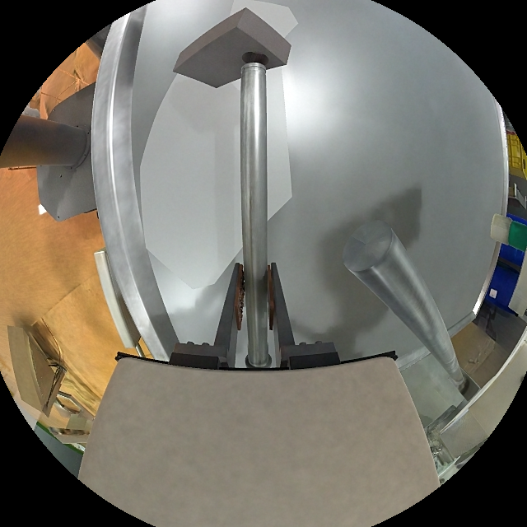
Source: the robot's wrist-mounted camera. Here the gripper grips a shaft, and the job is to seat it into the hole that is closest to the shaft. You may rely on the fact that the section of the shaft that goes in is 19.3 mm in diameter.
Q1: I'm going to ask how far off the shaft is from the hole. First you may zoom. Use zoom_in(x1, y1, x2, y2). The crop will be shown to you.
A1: zoom_in(200, 10, 320, 130)
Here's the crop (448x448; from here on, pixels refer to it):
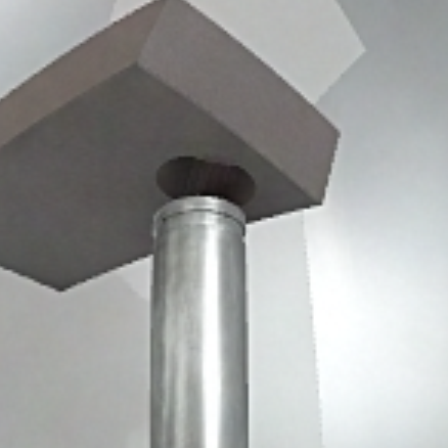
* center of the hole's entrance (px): (205, 183)
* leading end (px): (199, 217)
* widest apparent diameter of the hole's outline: 102 px
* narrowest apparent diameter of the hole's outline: 53 px
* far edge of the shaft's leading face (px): (193, 239)
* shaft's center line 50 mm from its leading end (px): (199, 408)
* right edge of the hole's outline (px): (255, 194)
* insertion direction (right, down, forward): [0.19, -0.92, -0.34]
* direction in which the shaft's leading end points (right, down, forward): [-0.01, -0.93, -0.36]
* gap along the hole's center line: 9.5 mm
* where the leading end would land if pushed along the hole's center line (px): (208, 188)
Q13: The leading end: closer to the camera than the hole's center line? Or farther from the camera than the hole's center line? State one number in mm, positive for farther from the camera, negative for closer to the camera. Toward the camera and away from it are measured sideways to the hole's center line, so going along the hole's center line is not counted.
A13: +1.5
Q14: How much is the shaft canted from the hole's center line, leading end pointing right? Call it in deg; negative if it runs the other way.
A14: -11
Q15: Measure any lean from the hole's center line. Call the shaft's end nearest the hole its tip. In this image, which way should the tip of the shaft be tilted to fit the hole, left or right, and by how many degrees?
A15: Right, 11 degrees
